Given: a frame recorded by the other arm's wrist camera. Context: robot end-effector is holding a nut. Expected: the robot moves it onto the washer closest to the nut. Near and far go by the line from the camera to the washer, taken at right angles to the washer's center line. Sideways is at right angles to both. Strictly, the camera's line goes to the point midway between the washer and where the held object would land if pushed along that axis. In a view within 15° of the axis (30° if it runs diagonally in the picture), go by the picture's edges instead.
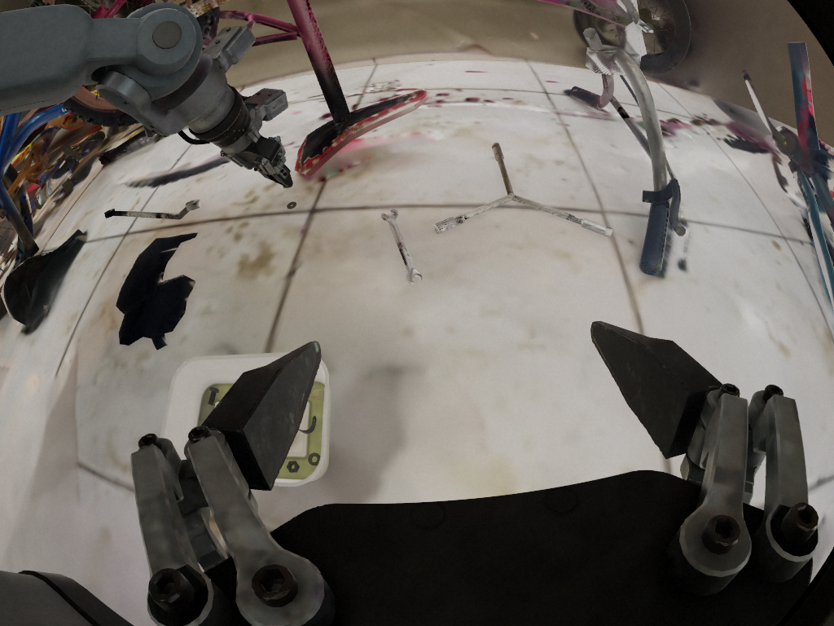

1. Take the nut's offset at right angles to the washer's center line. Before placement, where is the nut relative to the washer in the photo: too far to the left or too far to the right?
It's too far to the right.
